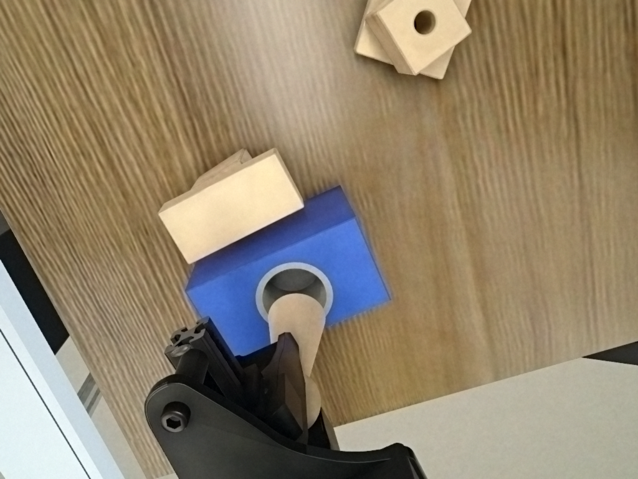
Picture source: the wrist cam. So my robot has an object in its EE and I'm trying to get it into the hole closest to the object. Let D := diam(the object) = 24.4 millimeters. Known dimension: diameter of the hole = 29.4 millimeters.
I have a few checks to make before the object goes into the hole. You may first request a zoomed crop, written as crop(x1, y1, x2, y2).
crop(260, 250, 390, 380)
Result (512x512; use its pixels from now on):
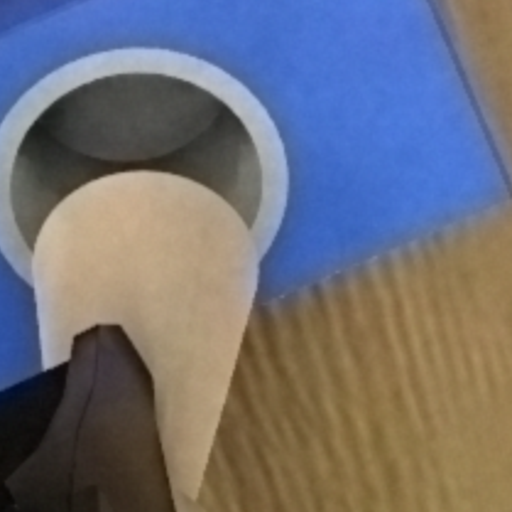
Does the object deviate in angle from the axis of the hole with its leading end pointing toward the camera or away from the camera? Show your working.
If it were straight, the object would be seen about 30° from end-on
It's seen about 34° from end-on
Its back end leans 34 - 30 = 4° away from the camera, so its leading end points toward the camera
Answer: toward
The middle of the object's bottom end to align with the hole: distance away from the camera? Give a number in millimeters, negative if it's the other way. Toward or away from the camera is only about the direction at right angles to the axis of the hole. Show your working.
Leading end at (145, 266), hole at (136, 188)
Gap along the axis ≈ 17.4 mm
Pushed straight in, it lands at (139, 190)
Its miss has a component of 2.7 px away from the camera
Scale that way ≈ 7.67 px/mm
Offset = 2.7 / 7.67 = 0.4 mm
Answer: -0.4
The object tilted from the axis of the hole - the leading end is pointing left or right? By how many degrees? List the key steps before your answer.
Leading end at (145, 266)
10 mm back along its center line: (141, 320)
If it were straight, that would be at (149, 315)
The difference has a component of 8.8 px left
At about 9.7 px/mm, that's 8.8 / 9.7 = 0.9 mm
Its back end leans asin(0.9 / 10) = 5° that way, so its leading end points right
Answer: right, 5°
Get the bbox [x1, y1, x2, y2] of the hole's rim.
[9, 72, 262, 298]
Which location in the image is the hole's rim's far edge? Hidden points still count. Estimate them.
(145, 298)
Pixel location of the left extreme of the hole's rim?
(10, 199)
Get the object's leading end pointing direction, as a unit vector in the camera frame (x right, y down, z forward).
[0.00, -0.41, 0.91]
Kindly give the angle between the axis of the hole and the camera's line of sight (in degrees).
28°
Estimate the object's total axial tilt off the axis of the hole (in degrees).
6°
